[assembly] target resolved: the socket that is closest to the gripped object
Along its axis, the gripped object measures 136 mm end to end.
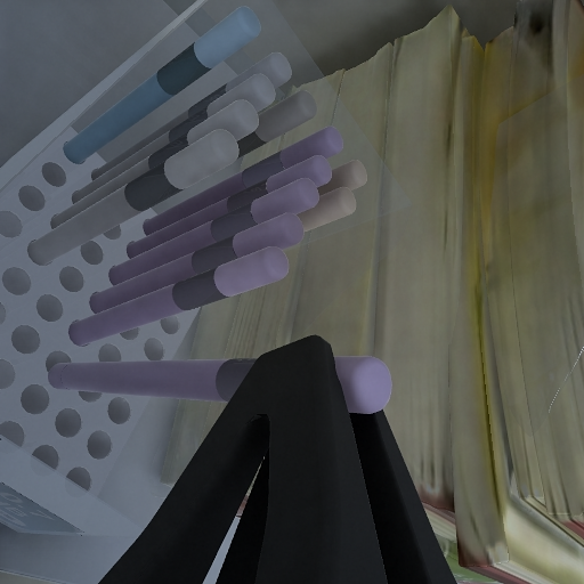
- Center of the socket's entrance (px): (59, 364)
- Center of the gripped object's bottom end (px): (59, 376)
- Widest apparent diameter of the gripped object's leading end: 27 px
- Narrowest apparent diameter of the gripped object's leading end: 25 px
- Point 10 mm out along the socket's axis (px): (75, 359)
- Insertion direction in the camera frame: [-0.74, 0.23, 0.63]
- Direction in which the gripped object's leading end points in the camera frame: [-0.65, 0.10, 0.75]
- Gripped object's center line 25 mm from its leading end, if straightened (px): (101, 364)
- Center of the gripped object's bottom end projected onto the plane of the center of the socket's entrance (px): (54, 377)
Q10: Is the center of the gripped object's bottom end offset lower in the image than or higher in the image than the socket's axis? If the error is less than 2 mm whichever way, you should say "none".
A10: Lower
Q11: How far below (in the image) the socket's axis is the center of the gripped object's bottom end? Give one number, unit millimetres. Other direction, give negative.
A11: 3.6
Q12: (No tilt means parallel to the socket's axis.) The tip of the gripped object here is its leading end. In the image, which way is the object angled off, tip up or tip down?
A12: Tip up
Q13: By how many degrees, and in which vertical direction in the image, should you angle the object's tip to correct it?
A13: 6° down
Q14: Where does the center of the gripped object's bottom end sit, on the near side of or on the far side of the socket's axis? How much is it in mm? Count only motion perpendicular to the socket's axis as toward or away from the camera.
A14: 2.9 mm to the near side
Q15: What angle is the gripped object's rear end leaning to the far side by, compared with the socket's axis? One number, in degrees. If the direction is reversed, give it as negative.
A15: -10
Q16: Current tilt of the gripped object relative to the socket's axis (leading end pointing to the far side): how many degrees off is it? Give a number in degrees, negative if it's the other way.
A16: 10
